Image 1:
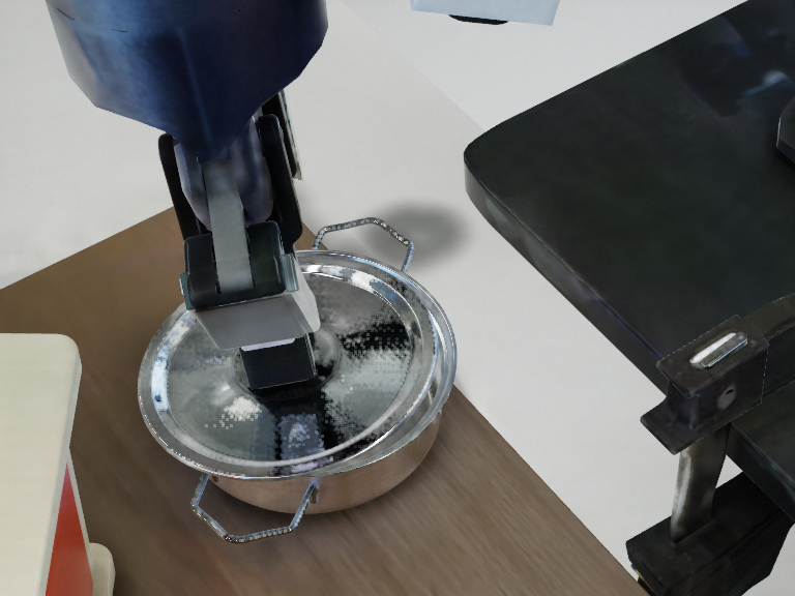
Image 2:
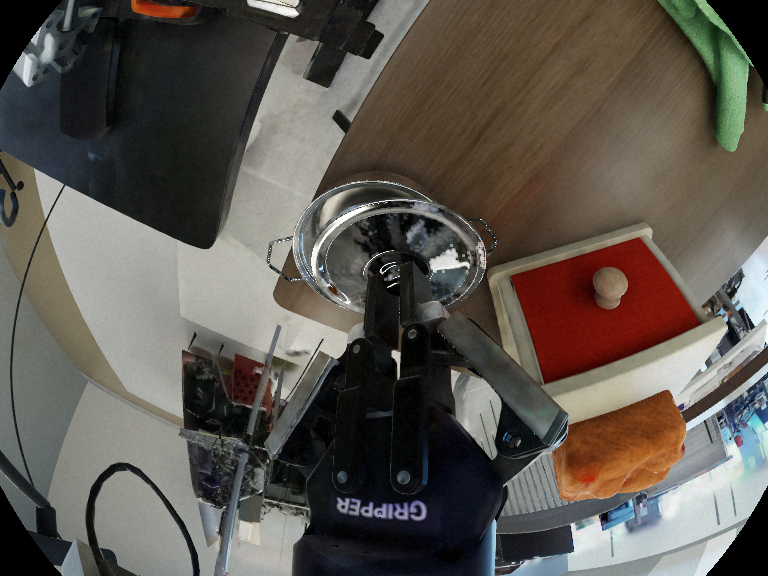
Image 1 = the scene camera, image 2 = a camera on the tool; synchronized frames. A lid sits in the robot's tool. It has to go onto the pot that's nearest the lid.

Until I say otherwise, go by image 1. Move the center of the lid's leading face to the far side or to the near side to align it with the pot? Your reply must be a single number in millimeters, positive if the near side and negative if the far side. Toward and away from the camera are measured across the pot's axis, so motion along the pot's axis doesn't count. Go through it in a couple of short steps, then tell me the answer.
Image 1: leading end at (288, 367), pot at (306, 357)
Image 2: leading end at (397, 269), pot at (374, 258)
Let g be the gap along the axis, d the offset away from image 1's camera, and s the offset to the right in image 1
s ≈ -6.3 mm
In image 1 it looks -2.6 mm out along the axis: 0.66 g + 0.75 d = -2.6
In image 2 it looks 13.4 mm across the axis (right is positive): -0.79 d - 0.61 s = 13.4
Solving: g = 9.8 mm, d = -12.1 mm
Answer: -12.1

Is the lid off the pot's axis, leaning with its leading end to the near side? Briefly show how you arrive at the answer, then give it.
If it were straight, the lid would be seen about 41° from end-on
It's seen about 45° from end-on
Its back end leans 45 - 41 = 4° to the far side, so its leading end points to the near side
Answer: Yes

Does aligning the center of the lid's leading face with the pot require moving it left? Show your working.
Leading end at (288, 367), pot at (306, 357)
Gap along the axis ≈ 9.9 mm
Pushed straight on, it lands at (290, 387)
Its miss has a component of 19.4 px left
Scale that way ≈ 3.06 px/mm
Offset = 19.4 / 3.06 = 6.3 mm
Answer: No
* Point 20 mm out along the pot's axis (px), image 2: (372, 282)
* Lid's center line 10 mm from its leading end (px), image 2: (397, 283)
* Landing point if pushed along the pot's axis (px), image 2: (398, 258)

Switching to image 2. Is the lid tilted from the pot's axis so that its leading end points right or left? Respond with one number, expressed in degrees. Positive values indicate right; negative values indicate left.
-1
